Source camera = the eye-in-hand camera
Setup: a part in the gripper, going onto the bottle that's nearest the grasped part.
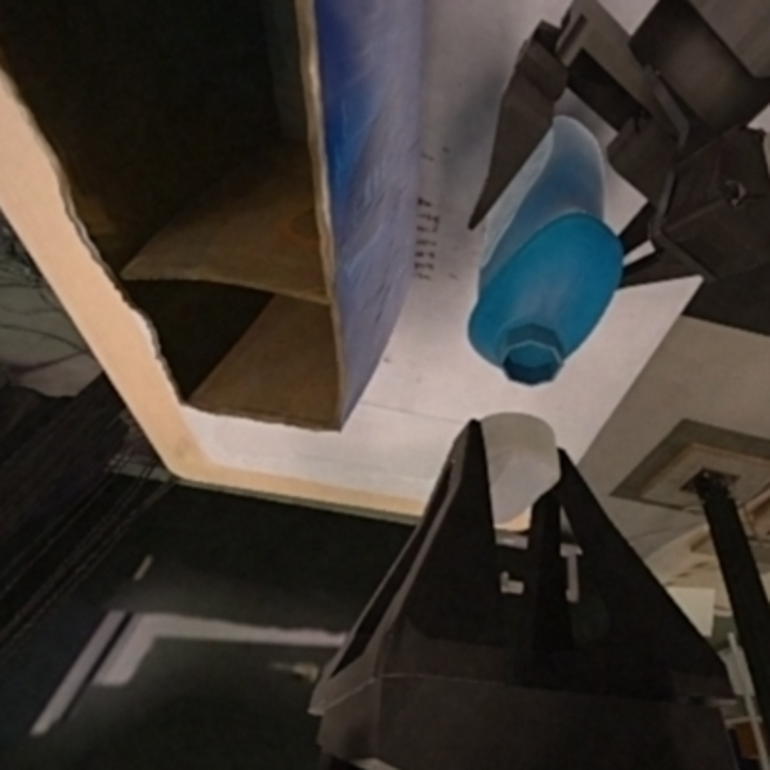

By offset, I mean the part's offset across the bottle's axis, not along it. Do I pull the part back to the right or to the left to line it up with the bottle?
right
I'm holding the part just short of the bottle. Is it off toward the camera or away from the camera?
It's off away from the camera.
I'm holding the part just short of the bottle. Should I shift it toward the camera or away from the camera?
I should shift it toward the camera.
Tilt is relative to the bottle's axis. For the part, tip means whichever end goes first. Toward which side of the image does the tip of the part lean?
Left
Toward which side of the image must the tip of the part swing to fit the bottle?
Right
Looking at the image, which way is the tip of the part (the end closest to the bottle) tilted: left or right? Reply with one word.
left
